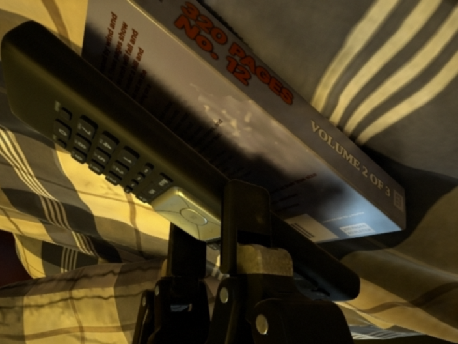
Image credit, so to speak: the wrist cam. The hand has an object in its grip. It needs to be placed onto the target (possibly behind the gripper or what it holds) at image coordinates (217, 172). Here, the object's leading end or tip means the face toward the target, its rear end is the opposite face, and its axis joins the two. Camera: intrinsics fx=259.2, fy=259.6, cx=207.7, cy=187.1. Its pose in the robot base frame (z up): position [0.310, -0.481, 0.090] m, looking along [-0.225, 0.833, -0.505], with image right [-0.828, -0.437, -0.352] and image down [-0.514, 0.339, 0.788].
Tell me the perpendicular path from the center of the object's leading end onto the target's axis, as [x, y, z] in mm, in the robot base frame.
[-3.4, 6.6, 0.0]
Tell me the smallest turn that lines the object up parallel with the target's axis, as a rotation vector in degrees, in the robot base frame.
[0, -2, 0]
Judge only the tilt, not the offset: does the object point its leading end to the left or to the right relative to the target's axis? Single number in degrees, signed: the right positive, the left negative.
+2
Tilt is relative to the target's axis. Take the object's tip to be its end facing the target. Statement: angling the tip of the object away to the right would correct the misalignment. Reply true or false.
false
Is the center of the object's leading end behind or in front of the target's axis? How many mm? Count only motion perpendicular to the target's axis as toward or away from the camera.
In front, 7.3 mm
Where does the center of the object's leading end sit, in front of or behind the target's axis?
In front
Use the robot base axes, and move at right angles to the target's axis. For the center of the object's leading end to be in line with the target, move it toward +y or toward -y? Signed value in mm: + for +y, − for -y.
+6.6
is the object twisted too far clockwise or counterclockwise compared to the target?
clockwise
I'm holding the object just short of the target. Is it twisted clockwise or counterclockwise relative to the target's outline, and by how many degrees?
Clockwise, 2 degrees.
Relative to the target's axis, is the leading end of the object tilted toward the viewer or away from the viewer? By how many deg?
Away, 1°
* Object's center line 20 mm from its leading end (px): (193, 217)
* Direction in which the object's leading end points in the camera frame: [0.38, -0.77, 0.52]
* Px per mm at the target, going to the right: 1.7
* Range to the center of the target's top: 15.0 cm
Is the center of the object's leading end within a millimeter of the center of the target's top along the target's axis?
No
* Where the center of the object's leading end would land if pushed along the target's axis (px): (218, 164)
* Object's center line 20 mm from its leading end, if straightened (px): (194, 217)
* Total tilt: 2°
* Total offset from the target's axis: 7.5 mm
